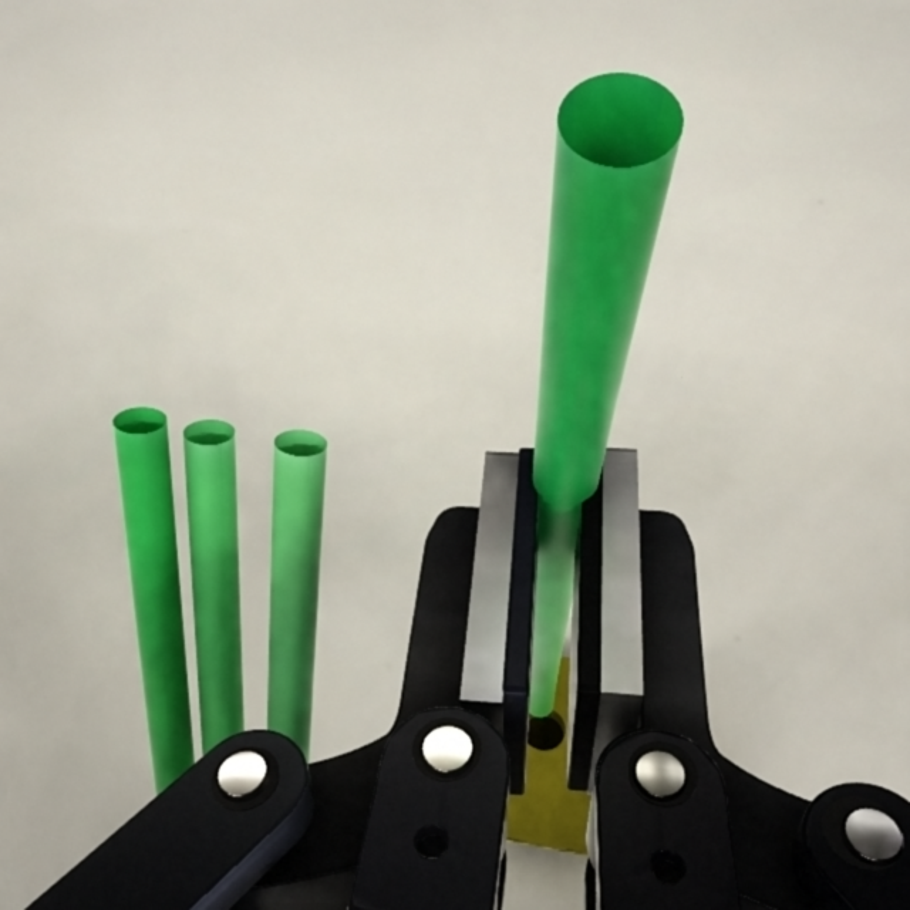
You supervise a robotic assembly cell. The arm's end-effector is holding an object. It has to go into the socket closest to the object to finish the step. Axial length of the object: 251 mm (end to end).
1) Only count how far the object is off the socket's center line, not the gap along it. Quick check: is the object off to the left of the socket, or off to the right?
It's off to the left.
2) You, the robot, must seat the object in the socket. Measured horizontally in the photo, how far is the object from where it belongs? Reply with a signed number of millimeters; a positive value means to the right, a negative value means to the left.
-1.3 mm
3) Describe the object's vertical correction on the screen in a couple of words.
Move it down
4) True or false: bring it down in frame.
True
